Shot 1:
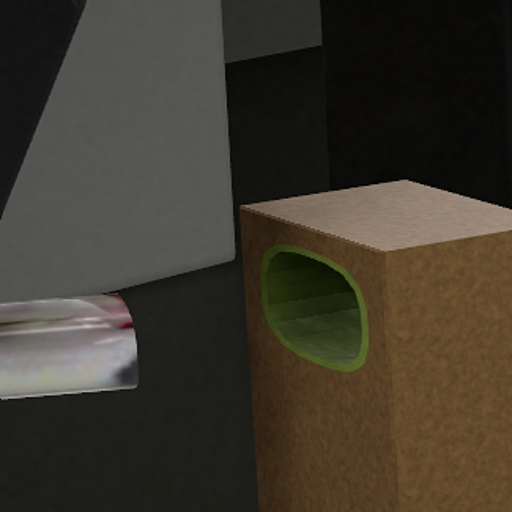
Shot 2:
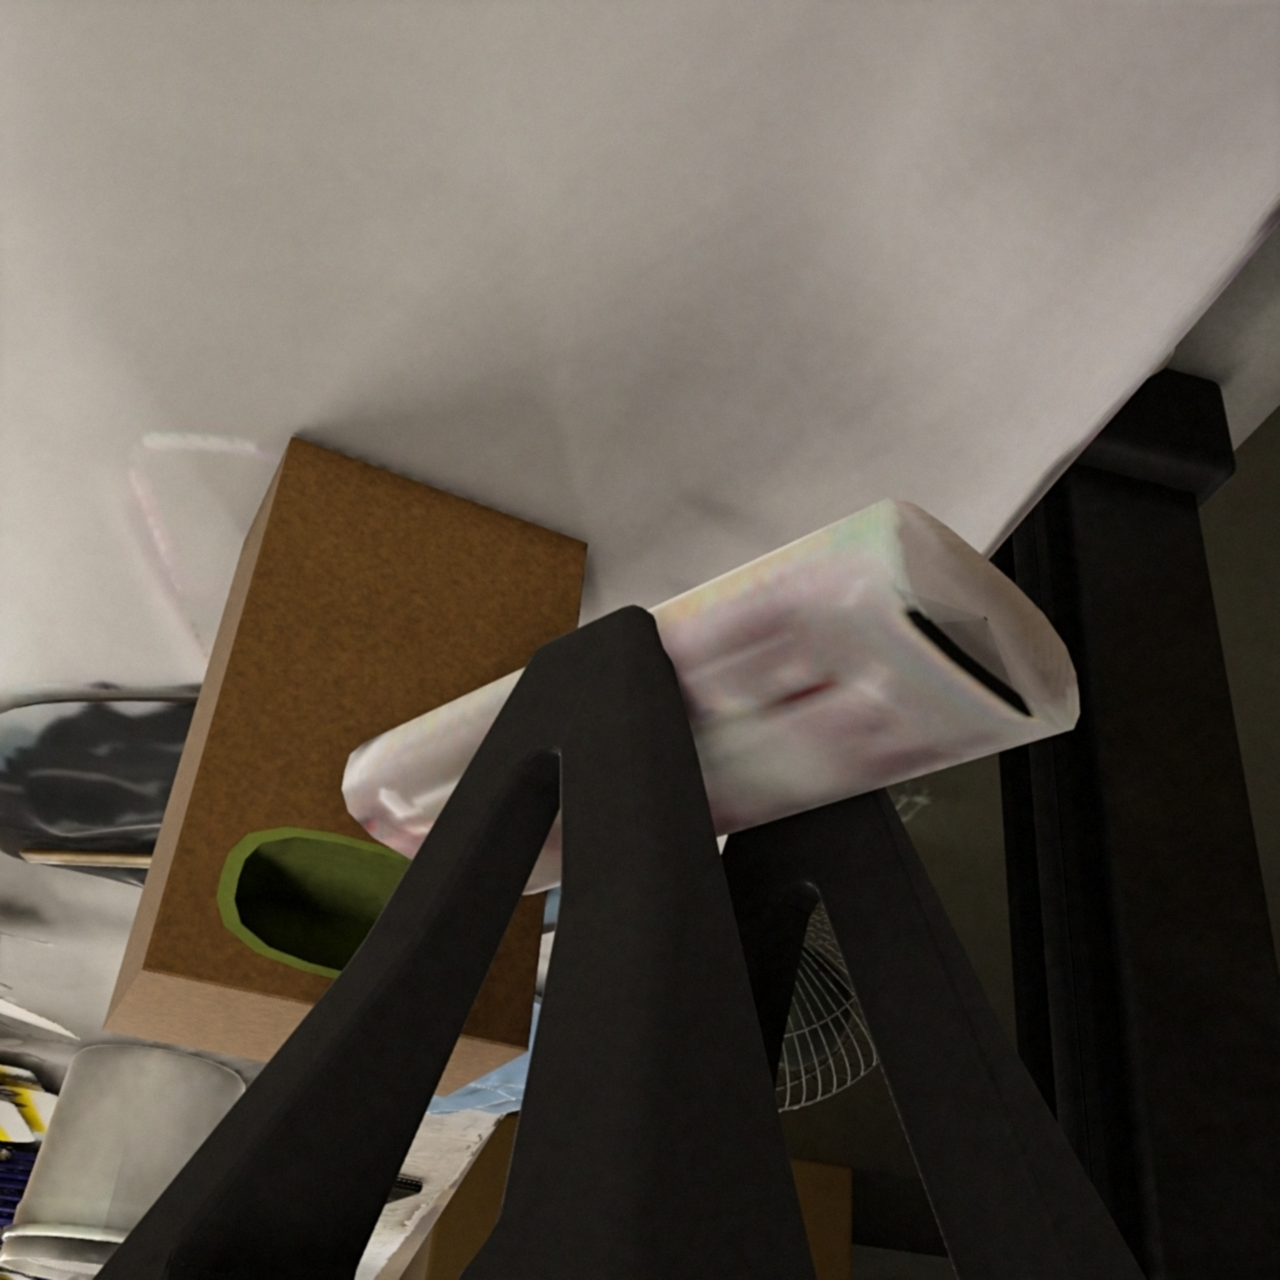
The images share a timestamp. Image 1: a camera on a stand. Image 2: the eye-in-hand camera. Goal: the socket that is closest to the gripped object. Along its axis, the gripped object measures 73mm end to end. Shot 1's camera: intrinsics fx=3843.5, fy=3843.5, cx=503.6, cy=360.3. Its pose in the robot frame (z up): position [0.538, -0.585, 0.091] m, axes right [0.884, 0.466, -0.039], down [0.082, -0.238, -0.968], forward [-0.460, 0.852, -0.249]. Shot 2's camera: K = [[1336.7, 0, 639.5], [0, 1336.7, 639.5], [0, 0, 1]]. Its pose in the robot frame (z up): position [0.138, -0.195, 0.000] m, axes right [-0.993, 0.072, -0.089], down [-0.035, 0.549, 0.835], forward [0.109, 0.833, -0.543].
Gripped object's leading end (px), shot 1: [126, 340]
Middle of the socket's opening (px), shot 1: [313, 307]
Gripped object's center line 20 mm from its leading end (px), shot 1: [9, 349]
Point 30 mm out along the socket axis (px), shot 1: [159, 334]
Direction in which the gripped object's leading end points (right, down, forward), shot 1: [0.98, -0.08, 0.20]
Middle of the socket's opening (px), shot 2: [363, 911]
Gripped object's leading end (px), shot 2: [451, 820]
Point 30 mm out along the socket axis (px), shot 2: [435, 839]
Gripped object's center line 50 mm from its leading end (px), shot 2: [776, 697]
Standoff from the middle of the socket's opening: 36 mm
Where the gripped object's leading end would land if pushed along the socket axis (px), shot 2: [360, 911]
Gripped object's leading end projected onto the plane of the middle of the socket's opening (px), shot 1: [314, 307]
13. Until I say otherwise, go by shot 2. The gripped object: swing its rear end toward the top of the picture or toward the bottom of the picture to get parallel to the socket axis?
Up
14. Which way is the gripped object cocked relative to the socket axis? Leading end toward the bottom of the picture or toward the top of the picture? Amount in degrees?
Up, 2°
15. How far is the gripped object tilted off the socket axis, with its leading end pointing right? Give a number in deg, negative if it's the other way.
-18
